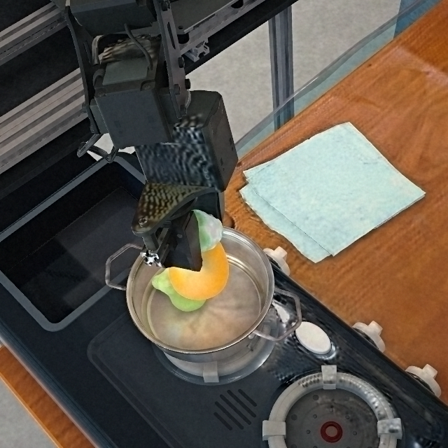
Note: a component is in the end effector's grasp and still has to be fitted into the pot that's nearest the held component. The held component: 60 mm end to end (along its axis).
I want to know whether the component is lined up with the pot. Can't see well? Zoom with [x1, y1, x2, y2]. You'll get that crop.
[120, 160, 390, 430]
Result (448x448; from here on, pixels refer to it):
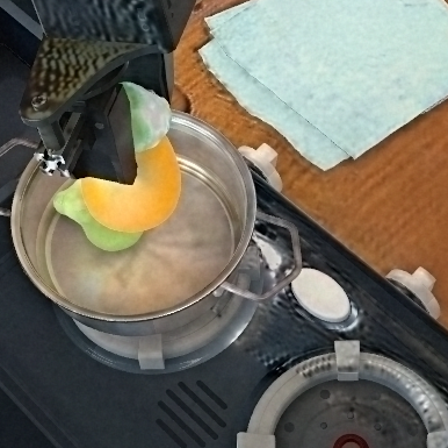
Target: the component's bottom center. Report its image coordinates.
x=132, y=196
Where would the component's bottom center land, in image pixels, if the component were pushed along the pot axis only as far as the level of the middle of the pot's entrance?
x=134, y=208
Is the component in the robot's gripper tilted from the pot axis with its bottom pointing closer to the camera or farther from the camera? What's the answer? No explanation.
closer
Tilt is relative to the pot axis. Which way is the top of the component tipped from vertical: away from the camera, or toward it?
away
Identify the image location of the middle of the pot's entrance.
x=132, y=207
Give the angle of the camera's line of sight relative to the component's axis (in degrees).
37°
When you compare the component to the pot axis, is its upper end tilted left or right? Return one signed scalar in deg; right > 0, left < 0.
6
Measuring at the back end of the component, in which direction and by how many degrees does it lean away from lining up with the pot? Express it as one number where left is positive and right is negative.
-6°
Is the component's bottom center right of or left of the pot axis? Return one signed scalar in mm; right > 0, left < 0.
1
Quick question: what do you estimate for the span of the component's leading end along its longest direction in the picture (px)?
93 px
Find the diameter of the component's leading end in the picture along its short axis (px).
74 px
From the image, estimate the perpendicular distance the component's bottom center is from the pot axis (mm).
1 mm
